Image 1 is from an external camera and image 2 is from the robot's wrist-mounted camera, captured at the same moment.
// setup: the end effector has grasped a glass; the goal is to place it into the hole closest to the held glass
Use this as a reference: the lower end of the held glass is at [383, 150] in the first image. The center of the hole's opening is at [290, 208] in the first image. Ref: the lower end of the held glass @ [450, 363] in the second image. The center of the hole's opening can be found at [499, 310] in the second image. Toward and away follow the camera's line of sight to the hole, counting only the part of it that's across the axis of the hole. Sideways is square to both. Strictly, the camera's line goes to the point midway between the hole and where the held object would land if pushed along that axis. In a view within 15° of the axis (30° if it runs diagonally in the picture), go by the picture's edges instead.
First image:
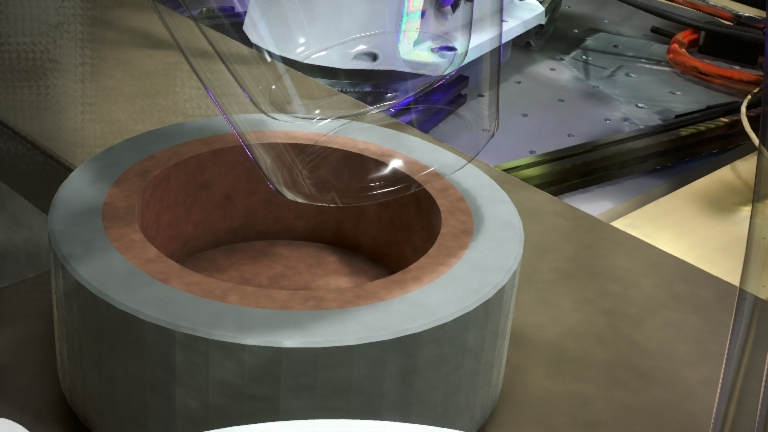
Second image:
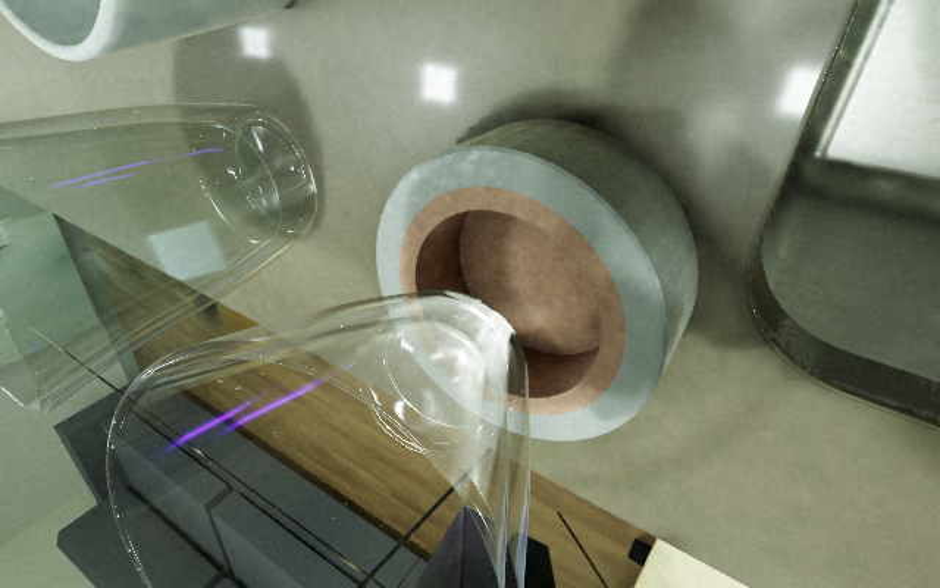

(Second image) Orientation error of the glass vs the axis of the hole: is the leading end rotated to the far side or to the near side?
Far side

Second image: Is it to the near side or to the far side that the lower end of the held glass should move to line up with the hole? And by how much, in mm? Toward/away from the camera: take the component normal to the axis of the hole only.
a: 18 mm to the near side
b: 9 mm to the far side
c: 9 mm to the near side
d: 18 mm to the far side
a

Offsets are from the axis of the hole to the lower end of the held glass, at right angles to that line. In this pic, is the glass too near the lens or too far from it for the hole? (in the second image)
Too far
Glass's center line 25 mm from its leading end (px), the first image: [351, 33]
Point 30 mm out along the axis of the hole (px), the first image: [296, 66]
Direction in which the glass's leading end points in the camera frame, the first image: [0.23, 0.85, 0.47]
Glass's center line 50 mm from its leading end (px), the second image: [364, 468]
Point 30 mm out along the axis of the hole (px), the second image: [438, 368]
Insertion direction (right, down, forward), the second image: [0.54, -0.45, 0.72]
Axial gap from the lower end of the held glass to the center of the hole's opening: 11 mm
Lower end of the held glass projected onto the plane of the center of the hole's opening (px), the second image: [471, 343]
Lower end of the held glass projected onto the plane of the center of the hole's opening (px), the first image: [378, 202]

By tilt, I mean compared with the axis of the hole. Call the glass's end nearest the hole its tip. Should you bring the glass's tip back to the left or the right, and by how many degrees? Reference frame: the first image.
The left, 18°
